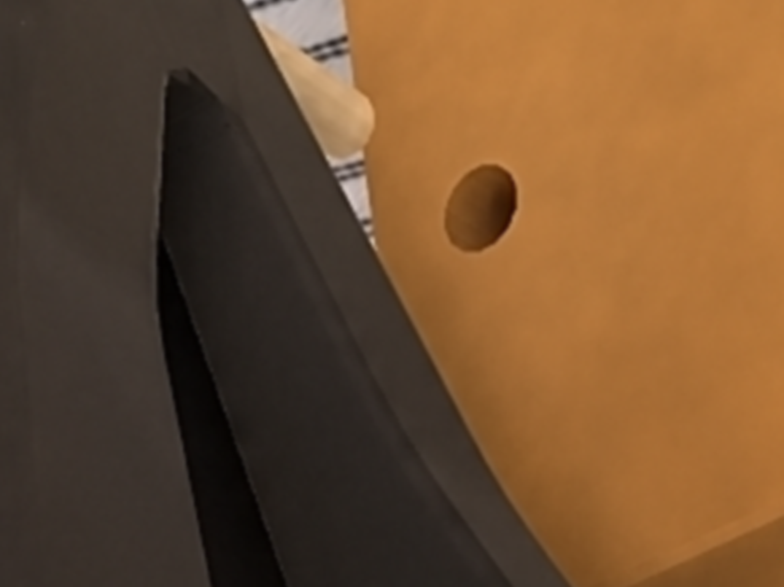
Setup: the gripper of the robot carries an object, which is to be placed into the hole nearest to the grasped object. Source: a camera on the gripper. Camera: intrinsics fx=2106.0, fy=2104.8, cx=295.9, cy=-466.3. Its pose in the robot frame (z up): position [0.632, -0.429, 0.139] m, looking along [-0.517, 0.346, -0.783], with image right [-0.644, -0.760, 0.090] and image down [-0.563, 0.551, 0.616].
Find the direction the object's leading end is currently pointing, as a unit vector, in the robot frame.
[-1.00, 0.06, -0.06]

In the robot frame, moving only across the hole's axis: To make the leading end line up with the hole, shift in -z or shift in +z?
-z

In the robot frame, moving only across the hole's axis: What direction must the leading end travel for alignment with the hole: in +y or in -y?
+y

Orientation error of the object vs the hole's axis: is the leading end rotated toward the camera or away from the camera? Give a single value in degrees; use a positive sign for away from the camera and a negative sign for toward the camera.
+5

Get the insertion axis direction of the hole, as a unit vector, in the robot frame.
[-1.00, 0.00, 0.00]

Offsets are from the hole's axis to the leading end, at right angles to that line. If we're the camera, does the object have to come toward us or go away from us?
away from us

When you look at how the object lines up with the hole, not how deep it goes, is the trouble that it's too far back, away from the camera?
No

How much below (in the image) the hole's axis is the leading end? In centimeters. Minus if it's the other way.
+0.04

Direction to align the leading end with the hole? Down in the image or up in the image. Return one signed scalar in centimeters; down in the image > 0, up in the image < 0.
-0.04
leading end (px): [350, 129]
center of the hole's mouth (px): [480, 207]
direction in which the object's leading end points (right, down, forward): [0.59, 0.56, 0.58]
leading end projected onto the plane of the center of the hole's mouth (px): [494, 224]
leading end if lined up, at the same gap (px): [337, 112]
